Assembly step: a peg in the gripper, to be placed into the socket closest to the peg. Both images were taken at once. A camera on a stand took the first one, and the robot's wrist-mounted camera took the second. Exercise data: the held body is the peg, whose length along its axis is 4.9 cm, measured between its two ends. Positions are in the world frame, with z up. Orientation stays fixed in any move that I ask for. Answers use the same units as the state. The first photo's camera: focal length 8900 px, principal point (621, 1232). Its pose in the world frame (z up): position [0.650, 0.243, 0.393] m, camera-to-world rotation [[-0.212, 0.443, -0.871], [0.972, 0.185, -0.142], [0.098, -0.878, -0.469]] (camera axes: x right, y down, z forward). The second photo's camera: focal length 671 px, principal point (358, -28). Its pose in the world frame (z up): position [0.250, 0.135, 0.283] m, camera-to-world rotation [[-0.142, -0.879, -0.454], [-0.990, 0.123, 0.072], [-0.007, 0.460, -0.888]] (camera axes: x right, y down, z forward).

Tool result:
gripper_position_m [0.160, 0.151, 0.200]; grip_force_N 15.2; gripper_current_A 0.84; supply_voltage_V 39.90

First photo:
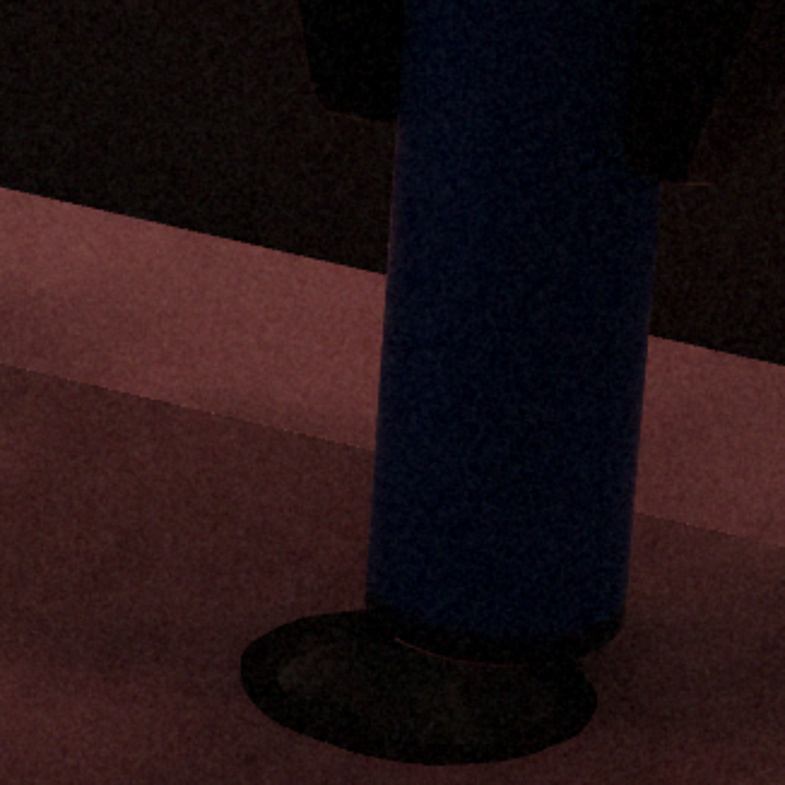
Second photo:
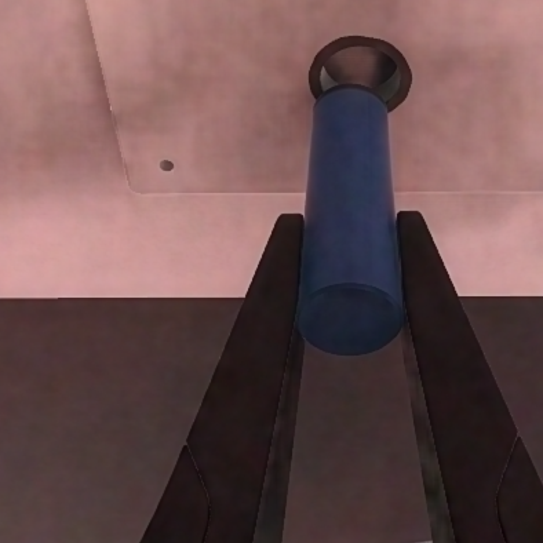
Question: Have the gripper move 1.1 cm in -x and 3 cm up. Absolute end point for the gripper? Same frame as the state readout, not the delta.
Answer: [0.149, 0.151, 0.230]
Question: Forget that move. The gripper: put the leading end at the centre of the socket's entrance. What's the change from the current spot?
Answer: [0.006, -0.003, -0.003]
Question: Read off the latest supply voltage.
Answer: 39.90 V
